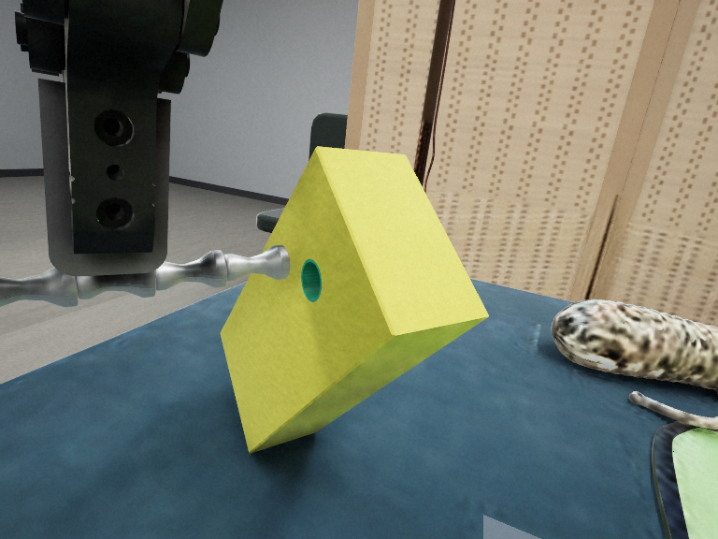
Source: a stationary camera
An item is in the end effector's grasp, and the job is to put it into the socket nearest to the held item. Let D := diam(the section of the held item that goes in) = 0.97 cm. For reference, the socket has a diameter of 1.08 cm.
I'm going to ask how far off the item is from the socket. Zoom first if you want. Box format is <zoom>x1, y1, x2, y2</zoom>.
<zoom>150, 150, 370, 370</zoom>
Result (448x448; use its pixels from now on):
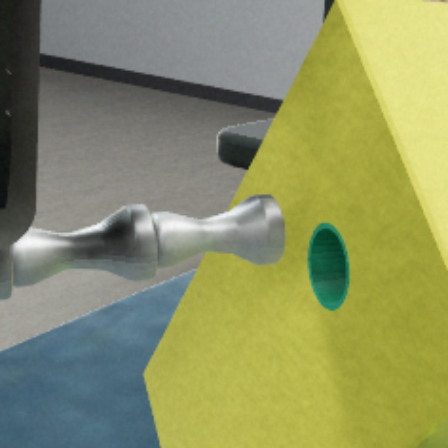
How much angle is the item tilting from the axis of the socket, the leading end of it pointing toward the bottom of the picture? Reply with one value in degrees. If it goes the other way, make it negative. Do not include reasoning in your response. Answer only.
-1
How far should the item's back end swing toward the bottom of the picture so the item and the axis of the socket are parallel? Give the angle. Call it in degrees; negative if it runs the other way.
-1
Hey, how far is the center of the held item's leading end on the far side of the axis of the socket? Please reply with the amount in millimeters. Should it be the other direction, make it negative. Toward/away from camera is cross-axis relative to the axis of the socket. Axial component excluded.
2.7
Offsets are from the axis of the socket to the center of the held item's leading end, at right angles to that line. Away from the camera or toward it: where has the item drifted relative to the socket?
Away from it
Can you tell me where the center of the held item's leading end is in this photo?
(272, 228)
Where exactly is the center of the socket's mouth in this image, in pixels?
(327, 266)
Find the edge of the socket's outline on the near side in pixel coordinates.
(346, 265)
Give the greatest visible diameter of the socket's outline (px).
76 px
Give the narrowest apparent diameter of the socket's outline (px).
35 px
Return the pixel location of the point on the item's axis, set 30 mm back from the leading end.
(43, 251)
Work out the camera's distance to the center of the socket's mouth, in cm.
12.6 cm
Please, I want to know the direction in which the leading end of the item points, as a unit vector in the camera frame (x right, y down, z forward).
[0.83, -0.10, 0.55]
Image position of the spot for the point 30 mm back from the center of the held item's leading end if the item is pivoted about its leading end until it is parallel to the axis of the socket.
(43, 245)
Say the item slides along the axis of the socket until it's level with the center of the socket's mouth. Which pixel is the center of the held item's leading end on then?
(315, 225)
